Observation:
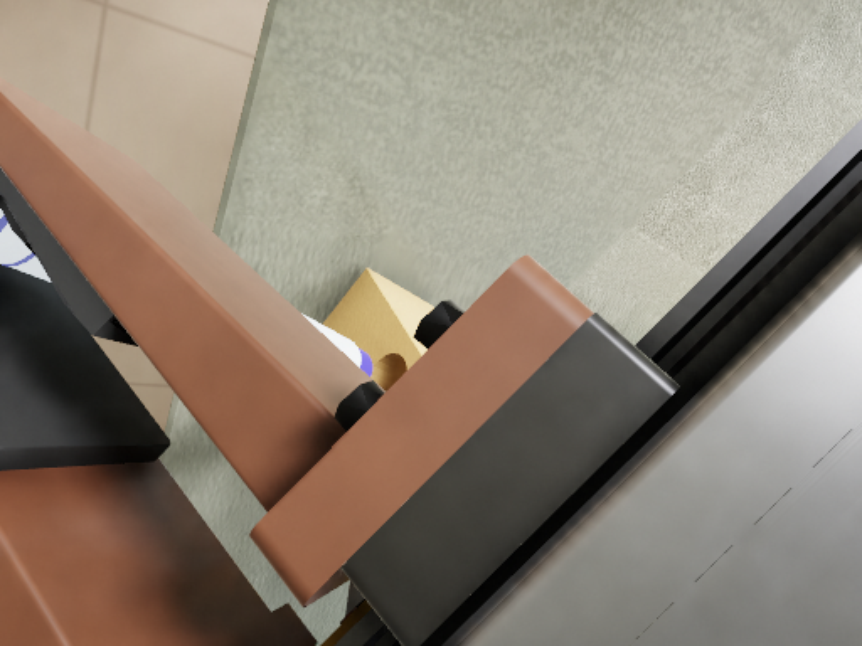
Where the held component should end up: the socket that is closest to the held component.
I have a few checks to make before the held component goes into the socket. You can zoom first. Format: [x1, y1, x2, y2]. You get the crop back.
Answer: [270, 310, 440, 480]
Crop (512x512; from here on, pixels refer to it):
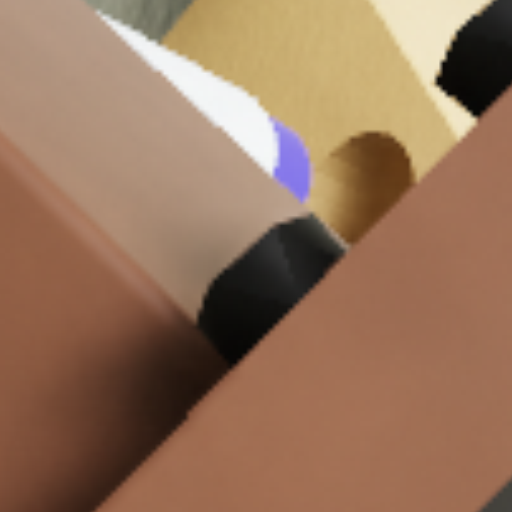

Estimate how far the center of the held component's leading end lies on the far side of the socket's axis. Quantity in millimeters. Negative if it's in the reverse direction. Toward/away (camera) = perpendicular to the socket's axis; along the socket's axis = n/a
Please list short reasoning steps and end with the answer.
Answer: Leading end at (255, 183), socket at (349, 218)
Gap along the axis ≈ 9.3 mm
Pushed straight in, it lands at (334, 217)
Its miss has a component of 14.0 px away from the camera
Scale that way ≈ 6.79 px/mm
Offset = 14.0 / 6.79 = 2.1 mm
Answer: 2.1

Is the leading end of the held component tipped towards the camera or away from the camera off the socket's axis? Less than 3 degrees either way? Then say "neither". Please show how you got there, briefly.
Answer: If it were straight, the held component would be seen about 56° from end-on
It's seen about 32° from end-on
Its tail end leans 56 - 32 = 24° towards the camera, so its leading end points away from the camera
Answer: Away
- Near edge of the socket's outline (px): (403, 241)
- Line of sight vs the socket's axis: 53 degrees
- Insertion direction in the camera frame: [0.68, 0.38, 0.63]
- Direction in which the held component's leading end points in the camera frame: [0.36, 0.29, 0.88]
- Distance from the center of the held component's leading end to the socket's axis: 2.1 mm
